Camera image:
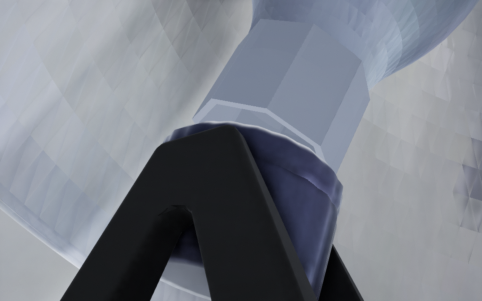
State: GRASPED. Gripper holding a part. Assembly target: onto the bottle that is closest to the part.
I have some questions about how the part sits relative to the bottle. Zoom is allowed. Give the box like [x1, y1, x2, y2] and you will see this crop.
[110, 1, 410, 301]
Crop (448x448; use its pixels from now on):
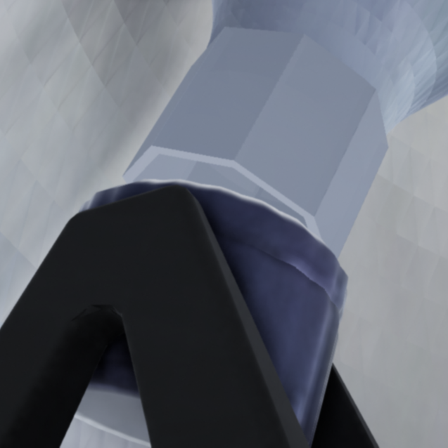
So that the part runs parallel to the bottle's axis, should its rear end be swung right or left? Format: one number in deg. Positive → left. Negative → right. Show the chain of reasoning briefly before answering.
Leading end at (215, 243)
10 mm back along its center line: (193, 315)
If it were straight, that would be at (179, 309)
The difference has a component of 15.0 px right
At about 8.27 px/mm, that's 15.0 / 8.27 = 1.8 mm
Its rear end leans asin(1.8 / 10) = 10° that way, so its leading end points left
So: 10
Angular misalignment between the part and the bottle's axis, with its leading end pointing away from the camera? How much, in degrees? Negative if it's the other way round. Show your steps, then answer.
If it were straight, the part would be seen about 65° from end-on
It's seen about 66° from end-on
Its rear end leans 66 - 65 = 1° farther from the camera, so its leading end points closer to the camera
So: -1
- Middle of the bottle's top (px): (225, 222)
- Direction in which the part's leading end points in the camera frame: [0.28, -0.86, 0.42]
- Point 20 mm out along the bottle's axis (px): (153, 357)
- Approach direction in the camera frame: [0.44, -0.79, 0.43]
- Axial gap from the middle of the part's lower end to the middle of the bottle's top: 3.2 mm
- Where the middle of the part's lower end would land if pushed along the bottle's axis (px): (226, 223)
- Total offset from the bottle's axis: 0.2 mm
